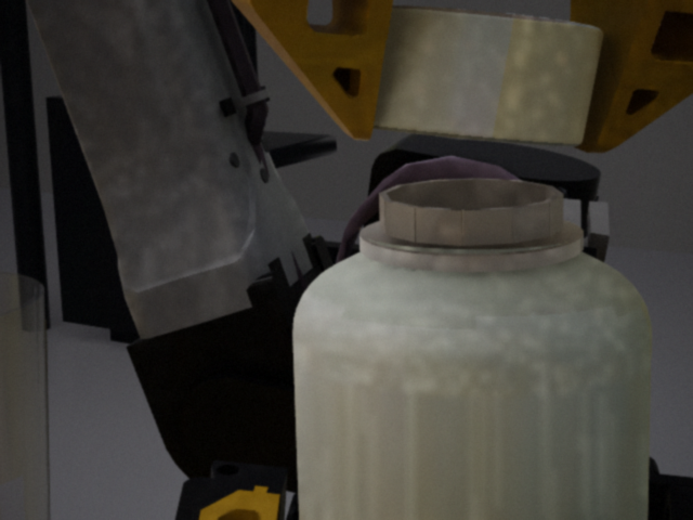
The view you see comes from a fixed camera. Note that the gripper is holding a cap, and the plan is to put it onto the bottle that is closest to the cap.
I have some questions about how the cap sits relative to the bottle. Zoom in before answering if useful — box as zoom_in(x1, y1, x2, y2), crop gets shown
zoom_in(300, 0, 630, 330)
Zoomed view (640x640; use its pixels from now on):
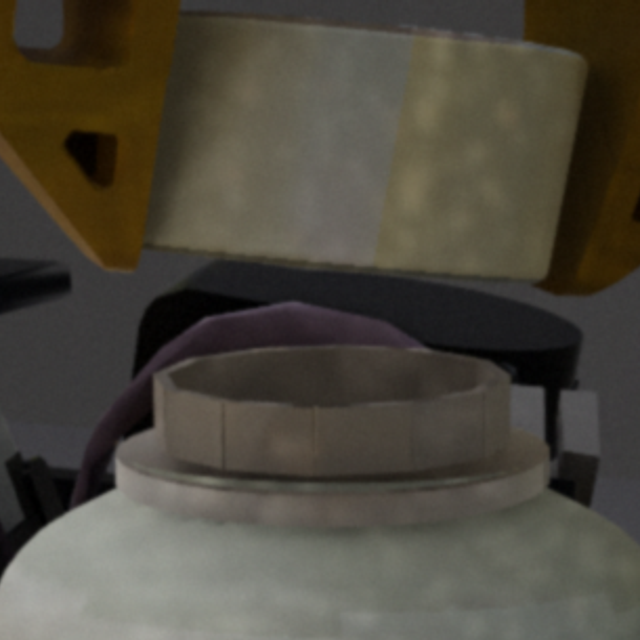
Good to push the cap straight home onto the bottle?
No. Swing the cap's back end 7° to the left and 7° nearer to the camera, pivoting on its bottom. Then push it straight on.
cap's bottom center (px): (327, 267)
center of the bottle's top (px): (327, 374)
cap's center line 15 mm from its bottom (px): (344, 117)
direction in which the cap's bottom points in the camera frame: [-0.11, 0.99, 0.12]
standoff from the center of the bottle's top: 11 mm
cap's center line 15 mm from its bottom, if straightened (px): (326, 117)
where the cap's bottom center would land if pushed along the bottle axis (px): (327, 374)
